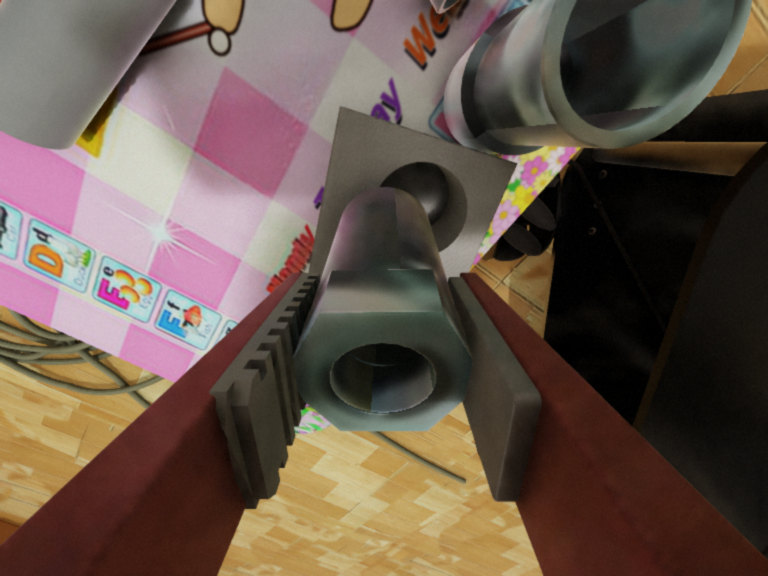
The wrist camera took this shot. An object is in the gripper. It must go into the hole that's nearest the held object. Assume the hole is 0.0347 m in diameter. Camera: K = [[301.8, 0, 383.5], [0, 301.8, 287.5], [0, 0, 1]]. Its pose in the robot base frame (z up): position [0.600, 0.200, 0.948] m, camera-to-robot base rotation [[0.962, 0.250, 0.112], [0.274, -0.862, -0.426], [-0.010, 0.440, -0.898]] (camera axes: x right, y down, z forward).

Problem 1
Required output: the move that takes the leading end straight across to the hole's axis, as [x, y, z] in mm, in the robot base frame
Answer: [10.8, 8.7, 0.0]

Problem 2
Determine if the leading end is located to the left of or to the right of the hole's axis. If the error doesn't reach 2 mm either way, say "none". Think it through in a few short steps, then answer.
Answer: Leading end at [384, 232], hole at [419, 213]
Gap along the axis ≈ 7.3 mm
Pushed straight in, it lands at [384, 227]
Its miss has a component of 34.4 px left
Scale that way ≈ 2.69 px/mm
Offset = 34.4 / 2.69 = 12.8 mm
=> left

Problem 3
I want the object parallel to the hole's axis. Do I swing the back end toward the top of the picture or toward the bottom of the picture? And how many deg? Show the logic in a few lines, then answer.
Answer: Leading end at [384, 232]
50 mm back along its center line: [383, 328]
If it were straight, that would be at [382, 299]
The difference has a component of 29.9 px toward the bottom of the picture
At about 4.06 px/mm, that's 29.9 / 4.06 = 7.4 mm
Its back end leans asin(7.4 / 50) = 9° that way, so its leading end points toward the top of the picture
=> 9 degrees up

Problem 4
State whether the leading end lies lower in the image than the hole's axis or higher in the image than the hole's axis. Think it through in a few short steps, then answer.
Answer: Leading end at [384, 232], hole at [419, 213]
Gap along the axis ≈ 7.3 mm
Pushed straight in, it lands at [384, 227]
Its miss has a component of 14.4 px toward the bottom of the picture
Scale that way ≈ 2.68 px/mm
Offset = 14.4 / 2.68 = 5.4 mm
=> lower

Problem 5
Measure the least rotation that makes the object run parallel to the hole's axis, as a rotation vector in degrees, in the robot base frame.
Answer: [-8, -2, 0]

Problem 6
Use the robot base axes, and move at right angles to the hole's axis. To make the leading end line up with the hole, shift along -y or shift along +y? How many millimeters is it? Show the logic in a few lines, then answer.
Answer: Move right ≈ 12.8 mm, along [0.96, 0.27, 0.00]
Move toward the bottom of the picture ≈ -5.4 mm, along [0.27, -0.96, 0.00]
y: 12.8 × 0.27 + -5.4 × -0.96 = 8.6 mm
=> 8.6 mm +y
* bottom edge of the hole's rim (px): [417, 257]
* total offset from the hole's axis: 13.9 mm
